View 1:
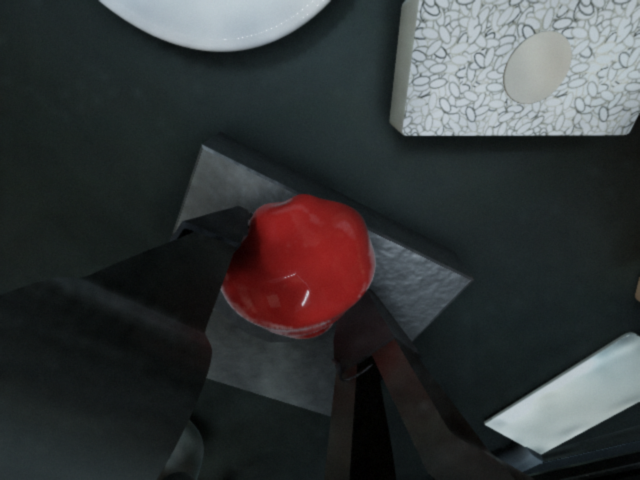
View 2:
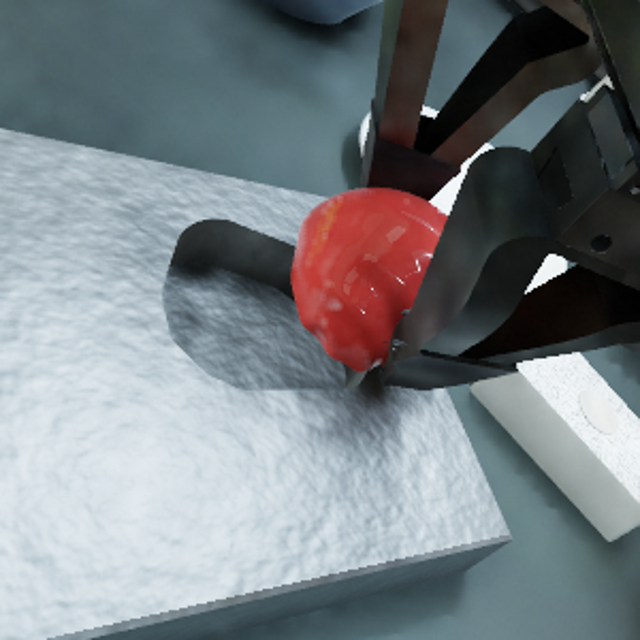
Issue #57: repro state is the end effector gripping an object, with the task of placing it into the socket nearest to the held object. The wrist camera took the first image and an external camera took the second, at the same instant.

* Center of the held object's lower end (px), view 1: (300,265)
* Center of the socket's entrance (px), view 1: (272,295)
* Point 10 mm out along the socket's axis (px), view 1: (269,312)
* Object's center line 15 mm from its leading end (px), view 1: (302,291)
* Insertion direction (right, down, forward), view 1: [0.00, -0.51, 0.86]
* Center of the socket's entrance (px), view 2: (274,310)
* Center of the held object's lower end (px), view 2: (376,301)
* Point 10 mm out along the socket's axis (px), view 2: (292,285)
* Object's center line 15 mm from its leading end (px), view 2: (411,269)
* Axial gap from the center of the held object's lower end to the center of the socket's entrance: 8.5 mm
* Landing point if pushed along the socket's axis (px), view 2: (360,320)
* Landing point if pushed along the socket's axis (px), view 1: (301,252)
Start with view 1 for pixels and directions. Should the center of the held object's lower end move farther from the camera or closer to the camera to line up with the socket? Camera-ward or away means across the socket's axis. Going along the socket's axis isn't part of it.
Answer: Farther
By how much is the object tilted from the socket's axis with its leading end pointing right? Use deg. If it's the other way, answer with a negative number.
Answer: -6
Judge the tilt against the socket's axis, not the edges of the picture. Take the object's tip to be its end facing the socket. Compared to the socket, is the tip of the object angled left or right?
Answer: Left.
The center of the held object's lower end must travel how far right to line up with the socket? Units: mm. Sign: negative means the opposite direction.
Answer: -8.5
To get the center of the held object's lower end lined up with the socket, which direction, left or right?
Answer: Left
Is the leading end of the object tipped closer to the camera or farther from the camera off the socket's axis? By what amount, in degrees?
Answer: 2° farther
